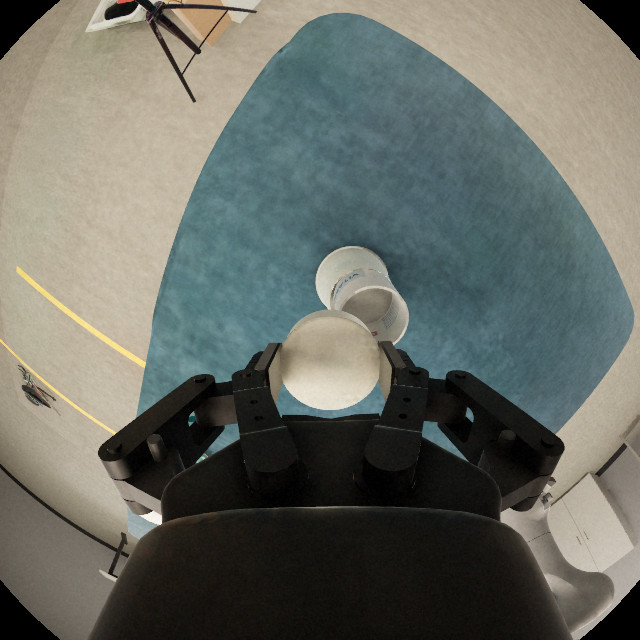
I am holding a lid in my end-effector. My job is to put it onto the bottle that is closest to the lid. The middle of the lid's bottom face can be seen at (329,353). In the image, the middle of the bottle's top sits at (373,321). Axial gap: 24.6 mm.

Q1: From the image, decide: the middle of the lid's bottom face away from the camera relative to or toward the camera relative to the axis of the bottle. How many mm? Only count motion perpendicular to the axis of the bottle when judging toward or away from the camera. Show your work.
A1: Leading end at (329,353), bottle at (373,321)
Gap along the axis ≈ 24.6 mm
Pushed straight on, it lands at (329,334)
Its miss has a component of 3.6 px away from the camera
Scale that way ≈ 1.37 px/mm
Offset = 3.6 / 1.37 = 2.6 mm
Answer: Away, 2.6 mm
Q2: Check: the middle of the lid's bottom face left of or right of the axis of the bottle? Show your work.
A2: Leading end at (329,353), bottle at (373,321)
Gap along the axis ≈ 24.6 mm
Pushed straight on, it lands at (329,334)
Its miss has a component of 46.2 px left
Scale that way ≈ 1.52 px/mm
Offset = 46.2 / 1.52 = 30.4 mm
Answer: Left
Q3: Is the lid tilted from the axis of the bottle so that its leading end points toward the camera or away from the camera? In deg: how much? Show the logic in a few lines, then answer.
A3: Leading end at (329,353)
10 mm back along its center line: (330,360)
If it were straight, that would be at (330,362)
The difference has a component of 2.4 px toward the camera
At about 1.53 px/mm, that's 2.4 / 1.53 = 1.6 mm
Its rear end leans asin(1.6 / 10) = 9° that way, so its leading end points away from the camera
Answer: Away, 9°
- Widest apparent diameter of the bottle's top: 74 px
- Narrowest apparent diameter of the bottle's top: 66 px
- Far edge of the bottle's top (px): (378,352)
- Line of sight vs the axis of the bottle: 26°
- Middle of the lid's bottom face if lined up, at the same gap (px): (380,338)
